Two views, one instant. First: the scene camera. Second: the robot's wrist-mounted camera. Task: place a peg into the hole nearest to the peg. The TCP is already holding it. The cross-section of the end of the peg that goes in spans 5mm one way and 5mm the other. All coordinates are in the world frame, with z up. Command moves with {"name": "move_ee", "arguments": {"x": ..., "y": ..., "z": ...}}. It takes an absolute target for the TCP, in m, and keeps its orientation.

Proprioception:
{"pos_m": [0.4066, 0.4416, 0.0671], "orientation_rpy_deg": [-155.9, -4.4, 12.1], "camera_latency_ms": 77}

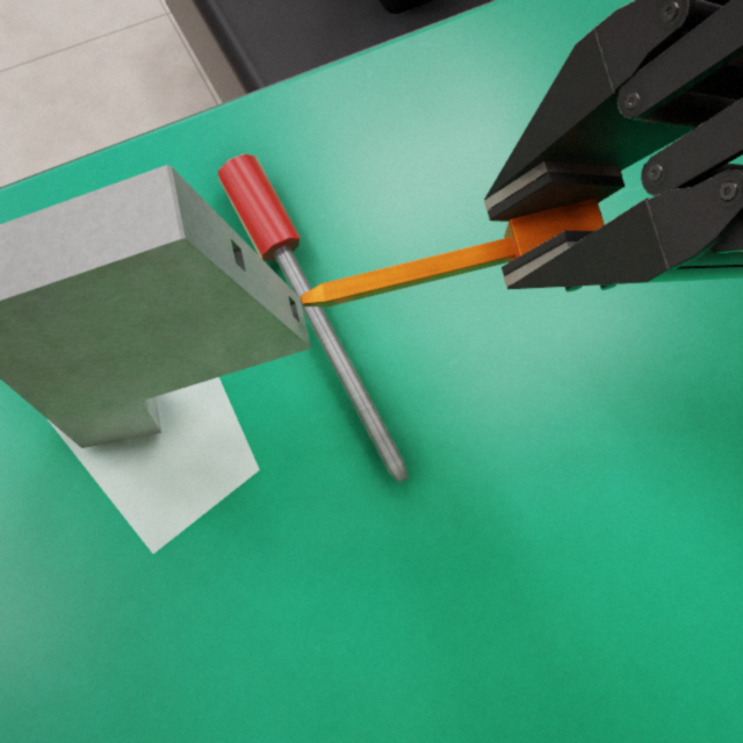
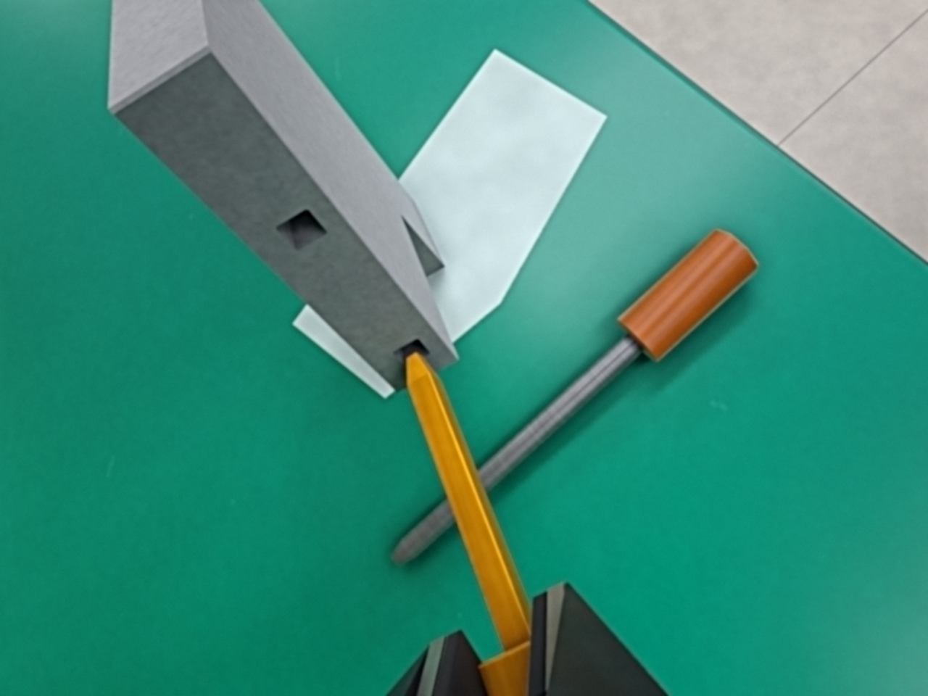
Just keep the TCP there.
{"name": "move_ee", "arguments": {"x": 0.4066, "y": 0.4416, "z": 0.0671}}
